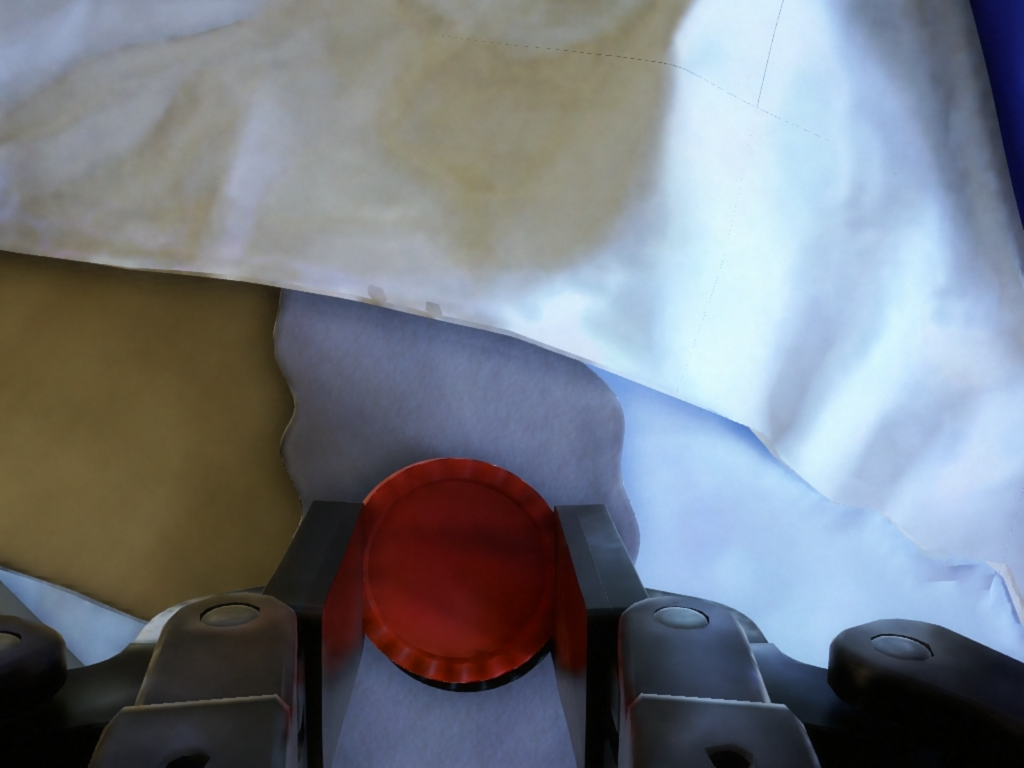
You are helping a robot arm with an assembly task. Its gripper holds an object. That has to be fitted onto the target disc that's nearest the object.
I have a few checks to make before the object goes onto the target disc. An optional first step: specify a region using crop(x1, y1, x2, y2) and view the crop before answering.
crop(270, 308, 730, 768)
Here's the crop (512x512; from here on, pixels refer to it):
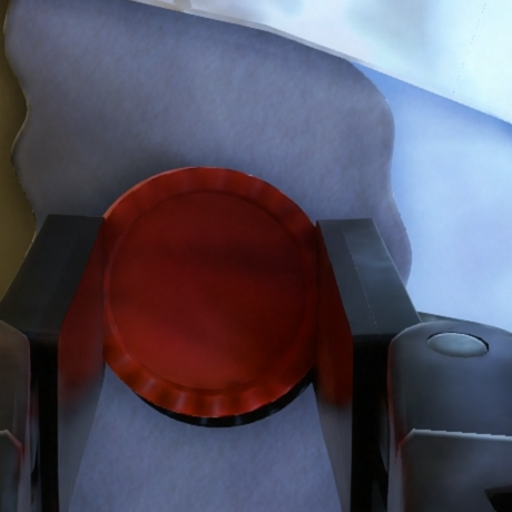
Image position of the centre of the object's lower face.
(204, 285)
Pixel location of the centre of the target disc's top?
(219, 315)
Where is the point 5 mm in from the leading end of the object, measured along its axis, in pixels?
(203, 292)
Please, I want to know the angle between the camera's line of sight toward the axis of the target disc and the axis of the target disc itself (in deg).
15
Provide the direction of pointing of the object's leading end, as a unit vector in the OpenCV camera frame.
[-0.05, 0.04, 1.00]
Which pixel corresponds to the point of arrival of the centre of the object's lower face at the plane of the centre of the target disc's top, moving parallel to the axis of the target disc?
(204, 278)
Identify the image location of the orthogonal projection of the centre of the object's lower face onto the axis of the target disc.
(219, 323)
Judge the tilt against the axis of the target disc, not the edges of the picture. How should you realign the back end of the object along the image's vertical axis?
Tilt it down
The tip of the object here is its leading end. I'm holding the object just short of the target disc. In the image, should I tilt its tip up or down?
Up
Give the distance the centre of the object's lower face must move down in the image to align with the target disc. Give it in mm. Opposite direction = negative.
+5.0
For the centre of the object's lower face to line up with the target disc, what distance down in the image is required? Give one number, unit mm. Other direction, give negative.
+5.0
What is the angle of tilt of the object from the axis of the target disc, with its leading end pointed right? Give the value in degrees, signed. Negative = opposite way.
0
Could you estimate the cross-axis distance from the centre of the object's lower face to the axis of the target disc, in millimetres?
5.4
